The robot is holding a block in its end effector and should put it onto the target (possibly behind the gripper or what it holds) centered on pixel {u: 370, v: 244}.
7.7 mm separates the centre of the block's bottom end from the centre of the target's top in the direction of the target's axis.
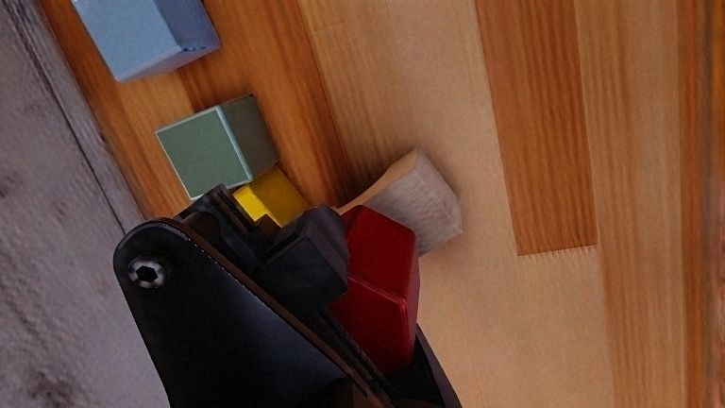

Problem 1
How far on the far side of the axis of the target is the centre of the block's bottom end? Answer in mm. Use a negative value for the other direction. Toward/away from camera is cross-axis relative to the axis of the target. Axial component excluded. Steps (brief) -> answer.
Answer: Leading end at (365, 258), target at (370, 244)
Gap along the axis ≈ 7.7 mm
Pushed straight on, it lands at (368, 248)
Its miss has a component of 4.4 px away from the camera
Scale that way ≈ 2.33 px/mm
Offset = 4.4 / 2.33 = 1.9 mm
So: 1.9
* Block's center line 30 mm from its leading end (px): (347, 309)
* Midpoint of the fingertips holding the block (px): (346, 292)
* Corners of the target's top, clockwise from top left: (286, 253), (414, 167), (463, 233), (333, 307)
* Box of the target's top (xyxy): [286, 167, 463, 307]
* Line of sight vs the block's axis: 31°
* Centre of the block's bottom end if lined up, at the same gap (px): (366, 254)
